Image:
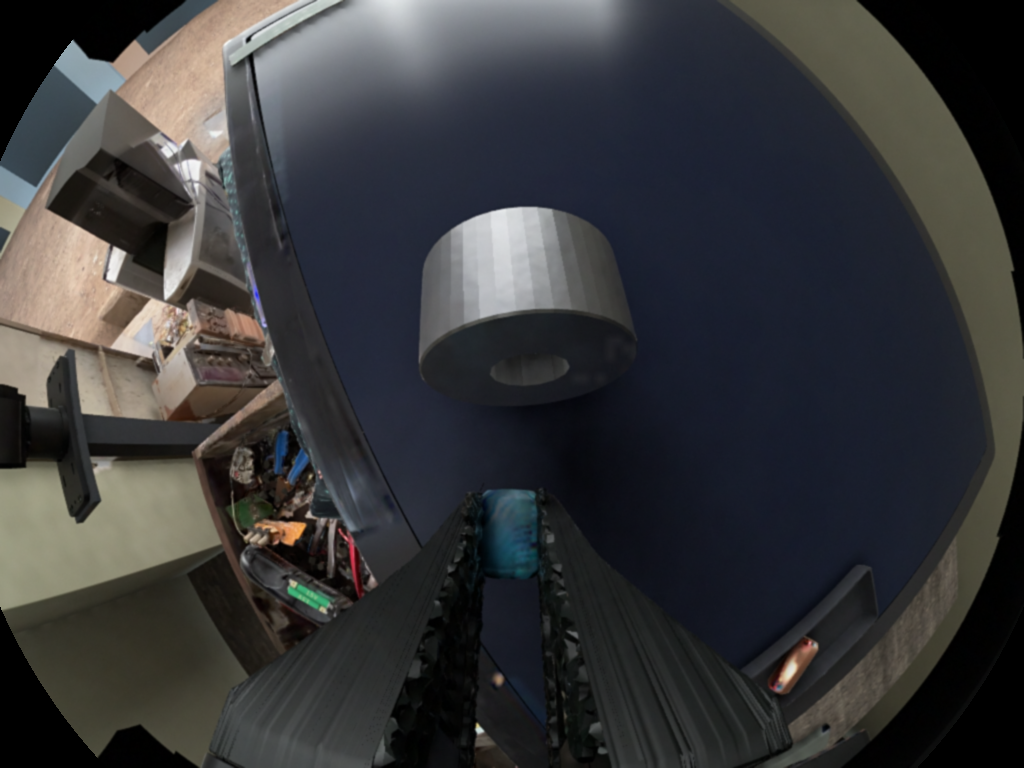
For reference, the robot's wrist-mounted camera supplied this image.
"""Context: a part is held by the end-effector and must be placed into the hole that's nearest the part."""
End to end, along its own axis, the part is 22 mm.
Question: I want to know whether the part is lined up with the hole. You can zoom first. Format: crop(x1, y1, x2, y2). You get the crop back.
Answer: crop(330, 340, 670, 680)
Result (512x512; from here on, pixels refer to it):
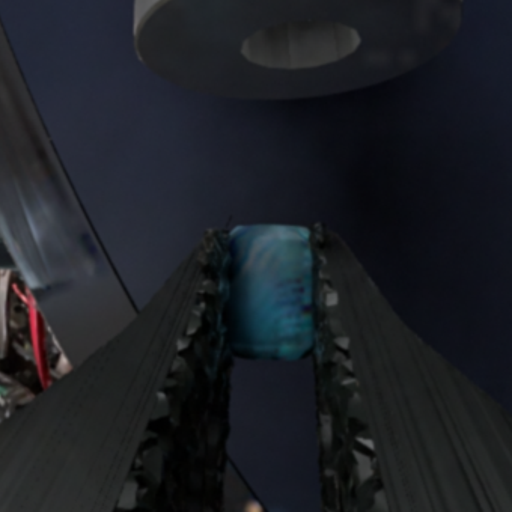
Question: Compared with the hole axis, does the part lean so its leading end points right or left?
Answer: Right
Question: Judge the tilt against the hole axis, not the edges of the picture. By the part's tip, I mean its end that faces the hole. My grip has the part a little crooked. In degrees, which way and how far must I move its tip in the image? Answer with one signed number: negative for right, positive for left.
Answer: 5°
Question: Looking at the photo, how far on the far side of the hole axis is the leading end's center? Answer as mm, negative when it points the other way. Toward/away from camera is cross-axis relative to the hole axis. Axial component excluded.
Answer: +7.2
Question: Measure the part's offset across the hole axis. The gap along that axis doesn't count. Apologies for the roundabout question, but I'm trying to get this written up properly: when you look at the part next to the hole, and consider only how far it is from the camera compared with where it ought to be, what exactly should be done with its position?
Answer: Move it closer to the camera
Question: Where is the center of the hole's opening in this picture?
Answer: [301, 46]
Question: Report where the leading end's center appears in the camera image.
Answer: [272, 228]
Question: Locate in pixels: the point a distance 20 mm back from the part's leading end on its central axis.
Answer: [270, 344]
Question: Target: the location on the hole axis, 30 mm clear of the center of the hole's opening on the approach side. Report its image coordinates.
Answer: [318, 220]
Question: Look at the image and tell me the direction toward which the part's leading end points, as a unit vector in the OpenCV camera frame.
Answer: [0.01, -0.93, 0.37]
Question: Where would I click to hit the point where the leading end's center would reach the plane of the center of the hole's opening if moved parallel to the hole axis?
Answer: [259, 65]
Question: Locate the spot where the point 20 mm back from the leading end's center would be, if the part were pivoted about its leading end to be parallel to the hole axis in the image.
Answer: [281, 344]
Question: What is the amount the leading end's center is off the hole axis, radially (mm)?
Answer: 10.5 mm
